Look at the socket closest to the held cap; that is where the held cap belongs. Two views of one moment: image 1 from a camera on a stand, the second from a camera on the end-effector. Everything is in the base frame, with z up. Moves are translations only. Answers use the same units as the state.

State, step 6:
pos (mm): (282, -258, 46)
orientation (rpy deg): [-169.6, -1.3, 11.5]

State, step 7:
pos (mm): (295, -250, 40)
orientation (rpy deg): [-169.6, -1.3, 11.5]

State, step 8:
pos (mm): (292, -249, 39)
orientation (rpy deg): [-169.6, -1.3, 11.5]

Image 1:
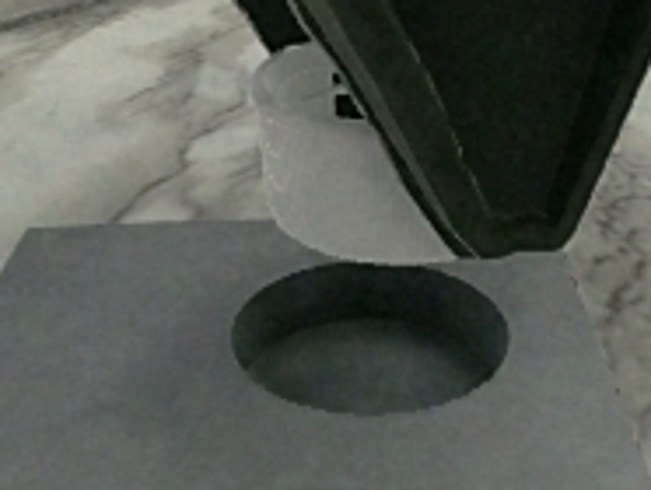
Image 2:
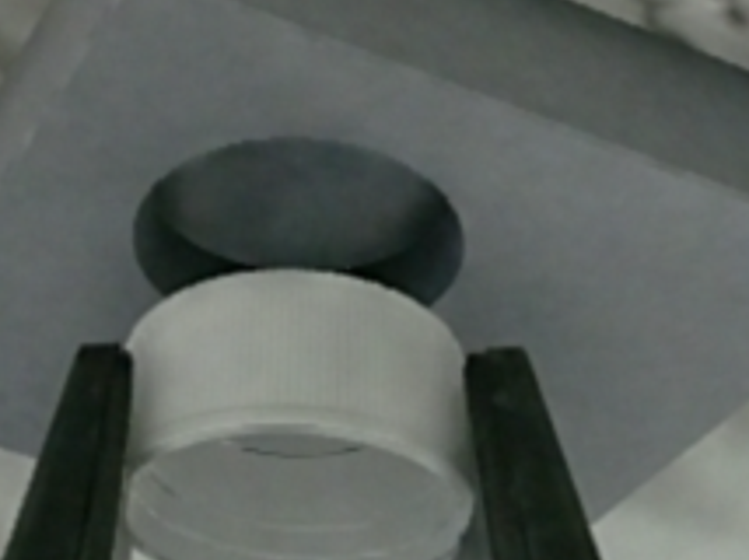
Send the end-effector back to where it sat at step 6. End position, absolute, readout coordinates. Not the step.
(282, -258, 46)
